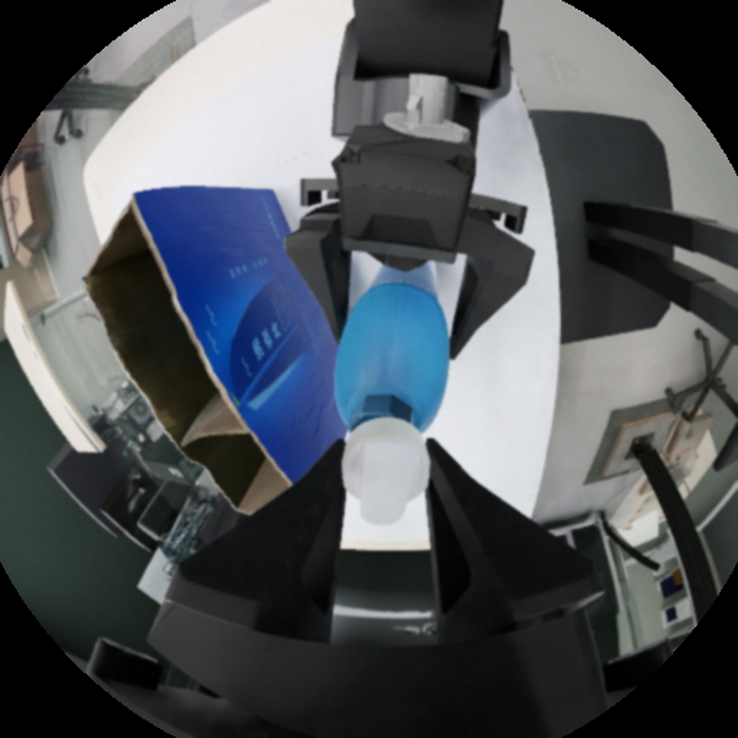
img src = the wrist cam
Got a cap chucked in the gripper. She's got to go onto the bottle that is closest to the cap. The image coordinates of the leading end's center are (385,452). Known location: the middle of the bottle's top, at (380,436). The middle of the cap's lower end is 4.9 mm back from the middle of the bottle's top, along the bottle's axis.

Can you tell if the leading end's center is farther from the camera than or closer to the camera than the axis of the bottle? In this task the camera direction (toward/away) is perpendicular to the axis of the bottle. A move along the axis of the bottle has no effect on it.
Farther
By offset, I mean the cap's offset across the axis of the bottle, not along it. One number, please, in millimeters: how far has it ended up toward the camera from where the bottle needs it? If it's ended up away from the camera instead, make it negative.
-3.6 mm
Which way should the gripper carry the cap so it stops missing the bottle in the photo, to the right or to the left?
It should carry it to the left.
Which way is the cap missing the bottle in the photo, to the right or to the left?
It's missing it to the right.
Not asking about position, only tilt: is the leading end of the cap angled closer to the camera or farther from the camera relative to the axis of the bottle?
Farther
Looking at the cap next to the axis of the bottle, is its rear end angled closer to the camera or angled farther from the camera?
Closer
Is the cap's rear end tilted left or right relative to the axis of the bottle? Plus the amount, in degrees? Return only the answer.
Right, 5°
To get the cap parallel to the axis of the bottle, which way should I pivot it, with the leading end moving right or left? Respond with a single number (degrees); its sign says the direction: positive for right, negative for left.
5
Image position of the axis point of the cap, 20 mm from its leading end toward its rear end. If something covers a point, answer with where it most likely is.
(386,486)
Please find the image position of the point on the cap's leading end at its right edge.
(425,456)
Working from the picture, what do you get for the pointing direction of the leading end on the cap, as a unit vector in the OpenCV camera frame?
[0.04, -0.31, 0.95]
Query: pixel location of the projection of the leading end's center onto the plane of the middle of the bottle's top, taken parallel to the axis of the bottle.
(387,443)
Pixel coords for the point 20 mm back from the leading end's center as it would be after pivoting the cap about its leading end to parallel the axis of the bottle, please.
(378,495)
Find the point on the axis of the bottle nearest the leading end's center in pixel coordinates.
(378,445)
